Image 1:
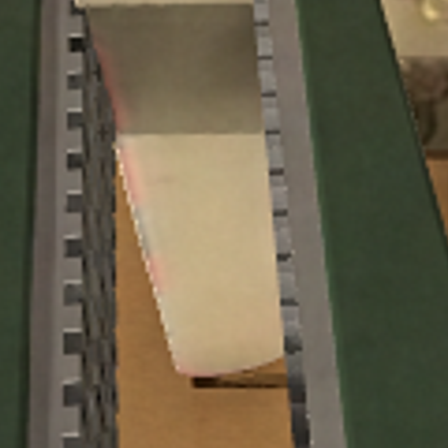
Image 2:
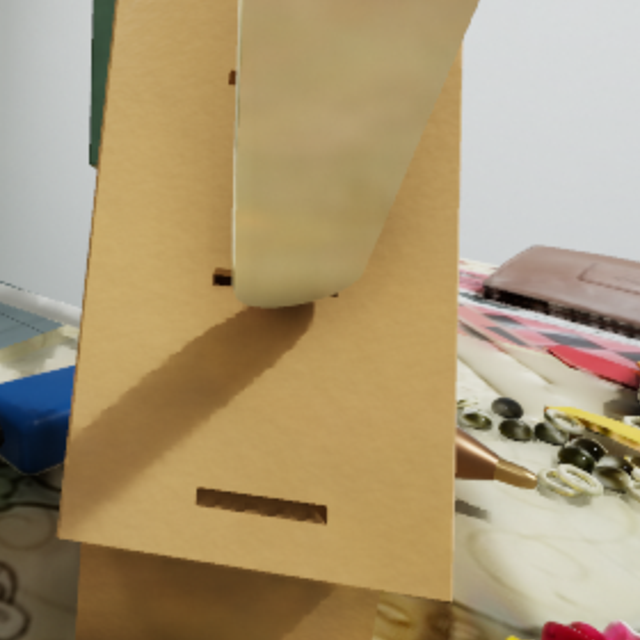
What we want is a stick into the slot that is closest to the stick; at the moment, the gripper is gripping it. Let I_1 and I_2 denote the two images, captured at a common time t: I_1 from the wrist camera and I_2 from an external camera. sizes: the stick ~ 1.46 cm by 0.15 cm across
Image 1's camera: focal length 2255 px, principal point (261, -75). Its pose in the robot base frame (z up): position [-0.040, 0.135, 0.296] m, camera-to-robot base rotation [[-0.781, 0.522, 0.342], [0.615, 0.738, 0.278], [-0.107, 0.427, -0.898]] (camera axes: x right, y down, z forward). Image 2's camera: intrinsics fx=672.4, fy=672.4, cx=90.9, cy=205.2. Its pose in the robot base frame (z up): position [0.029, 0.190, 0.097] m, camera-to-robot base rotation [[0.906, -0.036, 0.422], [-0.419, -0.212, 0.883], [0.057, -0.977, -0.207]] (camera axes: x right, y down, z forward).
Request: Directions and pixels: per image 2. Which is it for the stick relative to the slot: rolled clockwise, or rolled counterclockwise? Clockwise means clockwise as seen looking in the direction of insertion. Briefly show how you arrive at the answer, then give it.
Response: Across its leading end, its midline runs from (255, 305) to (328, 294)
Matched to the slot, that would run from (254, 296) to (329, 303)
So it's rolled about 15° counterclockwise
Final answer: counterclockwise
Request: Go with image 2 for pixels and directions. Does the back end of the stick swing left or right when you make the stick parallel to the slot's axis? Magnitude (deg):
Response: right, 3 deg
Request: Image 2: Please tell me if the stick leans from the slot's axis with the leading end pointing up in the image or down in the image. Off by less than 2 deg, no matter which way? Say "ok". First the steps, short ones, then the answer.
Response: Leading end at (291, 299)
30 mm back along its center line: (319, 171)
If it were straight, that would be at (349, 284)
The difference has a component of 116.1 px up in the image
At about 11.95 px/mm, that's 116.1 / 11.95 = 9.7 mm
Its back end leans asin(9.7 / 30) = 19° that way, so its leading end points down in the image
Final answer: down
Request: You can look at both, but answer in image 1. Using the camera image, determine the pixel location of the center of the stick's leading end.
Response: (237, 366)
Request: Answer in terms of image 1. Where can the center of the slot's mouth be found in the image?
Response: (252, 381)
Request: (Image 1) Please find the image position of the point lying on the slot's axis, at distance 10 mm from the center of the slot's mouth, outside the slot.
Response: (244, 336)
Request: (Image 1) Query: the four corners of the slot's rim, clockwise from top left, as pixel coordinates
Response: (192, 373), (315, 373), (314, 389), (190, 388)
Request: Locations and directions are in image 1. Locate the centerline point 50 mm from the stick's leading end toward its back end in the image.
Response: (216, 250)
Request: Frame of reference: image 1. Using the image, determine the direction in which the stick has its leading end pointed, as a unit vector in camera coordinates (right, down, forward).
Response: [0.03, 0.42, 0.91]
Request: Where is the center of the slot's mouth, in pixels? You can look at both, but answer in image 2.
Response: (275, 282)
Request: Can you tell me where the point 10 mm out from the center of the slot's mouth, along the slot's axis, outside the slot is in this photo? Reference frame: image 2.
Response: (286, 276)
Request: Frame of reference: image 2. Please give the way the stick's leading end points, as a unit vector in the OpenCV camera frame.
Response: [0.18, 0.49, 0.86]
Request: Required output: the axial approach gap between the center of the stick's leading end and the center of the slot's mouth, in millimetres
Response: 0.2 mm
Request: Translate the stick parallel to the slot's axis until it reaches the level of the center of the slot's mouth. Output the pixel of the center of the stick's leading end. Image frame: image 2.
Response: (291, 299)
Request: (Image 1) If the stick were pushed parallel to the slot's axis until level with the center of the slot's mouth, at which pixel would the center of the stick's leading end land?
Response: (237, 366)
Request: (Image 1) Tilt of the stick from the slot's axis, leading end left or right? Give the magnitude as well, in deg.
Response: 0 deg
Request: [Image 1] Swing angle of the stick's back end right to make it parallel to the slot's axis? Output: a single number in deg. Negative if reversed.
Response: 0
